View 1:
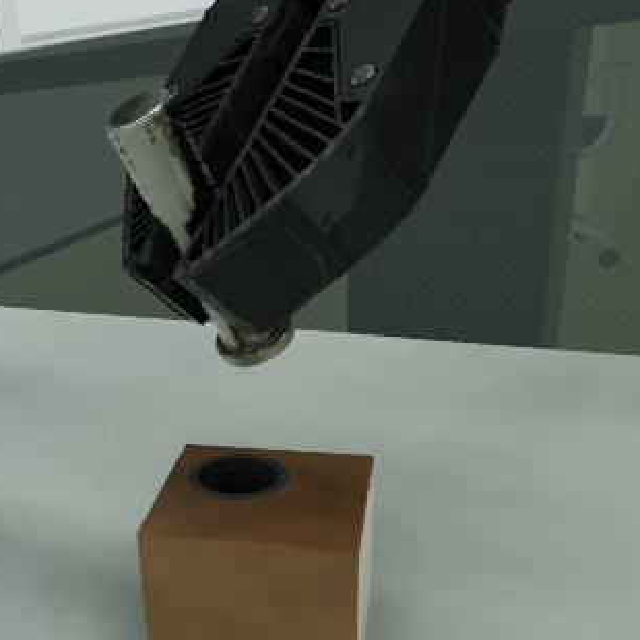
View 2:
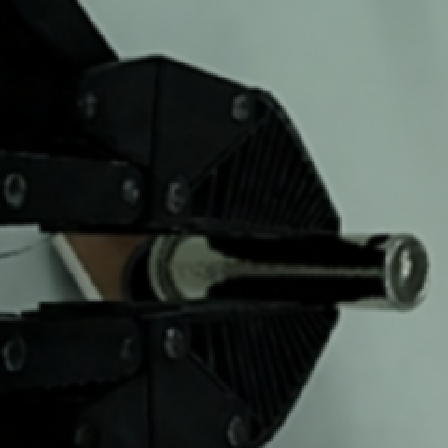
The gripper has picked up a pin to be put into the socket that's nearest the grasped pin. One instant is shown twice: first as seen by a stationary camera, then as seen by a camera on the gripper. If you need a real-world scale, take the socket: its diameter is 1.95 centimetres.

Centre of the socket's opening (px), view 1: x=237, y=475
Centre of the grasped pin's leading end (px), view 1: x=257, y=341
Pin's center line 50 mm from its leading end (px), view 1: x=165, y=165
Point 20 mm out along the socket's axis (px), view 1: x=234, y=401
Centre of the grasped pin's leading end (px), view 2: x=179, y=266
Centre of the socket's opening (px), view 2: x=166, y=283
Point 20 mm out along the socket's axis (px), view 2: x=182, y=284
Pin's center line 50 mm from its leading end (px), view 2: x=351, y=271
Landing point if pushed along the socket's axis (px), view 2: x=151, y=267
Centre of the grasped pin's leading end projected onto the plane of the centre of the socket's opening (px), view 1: x=261, y=475
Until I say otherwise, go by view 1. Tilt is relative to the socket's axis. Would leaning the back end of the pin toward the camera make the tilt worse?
Yes
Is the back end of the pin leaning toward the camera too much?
Yes
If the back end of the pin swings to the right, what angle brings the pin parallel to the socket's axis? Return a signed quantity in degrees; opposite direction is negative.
+20
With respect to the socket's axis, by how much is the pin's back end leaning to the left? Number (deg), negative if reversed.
+20
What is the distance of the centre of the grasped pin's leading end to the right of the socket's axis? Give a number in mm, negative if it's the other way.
+5.7
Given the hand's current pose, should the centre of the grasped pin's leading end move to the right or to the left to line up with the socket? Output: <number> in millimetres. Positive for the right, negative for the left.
-5.7
